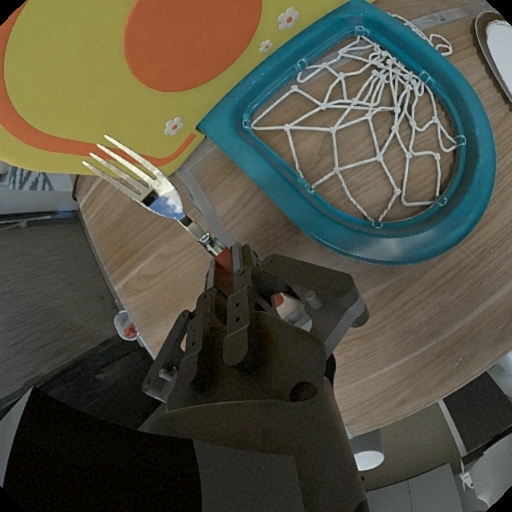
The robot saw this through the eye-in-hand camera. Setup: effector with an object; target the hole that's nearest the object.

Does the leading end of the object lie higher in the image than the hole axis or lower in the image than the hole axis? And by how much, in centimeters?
0.08 cm higher
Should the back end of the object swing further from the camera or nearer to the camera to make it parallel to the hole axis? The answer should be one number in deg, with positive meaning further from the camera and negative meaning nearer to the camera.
10
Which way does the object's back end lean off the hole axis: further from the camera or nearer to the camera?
Nearer
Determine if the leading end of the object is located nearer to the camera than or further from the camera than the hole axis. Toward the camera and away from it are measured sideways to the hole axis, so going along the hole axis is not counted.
Further
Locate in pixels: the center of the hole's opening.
x=295, y=317
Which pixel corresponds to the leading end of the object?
x=278, y=304
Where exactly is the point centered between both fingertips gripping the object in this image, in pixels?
x=232, y=264
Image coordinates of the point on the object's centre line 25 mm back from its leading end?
x=264, y=292
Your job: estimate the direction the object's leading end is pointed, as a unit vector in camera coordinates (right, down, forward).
[0.55, 0.56, 0.62]
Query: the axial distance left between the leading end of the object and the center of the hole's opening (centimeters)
1.92
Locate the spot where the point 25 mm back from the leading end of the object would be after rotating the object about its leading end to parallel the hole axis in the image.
x=260, y=291
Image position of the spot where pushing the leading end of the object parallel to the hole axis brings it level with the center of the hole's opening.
x=290, y=312
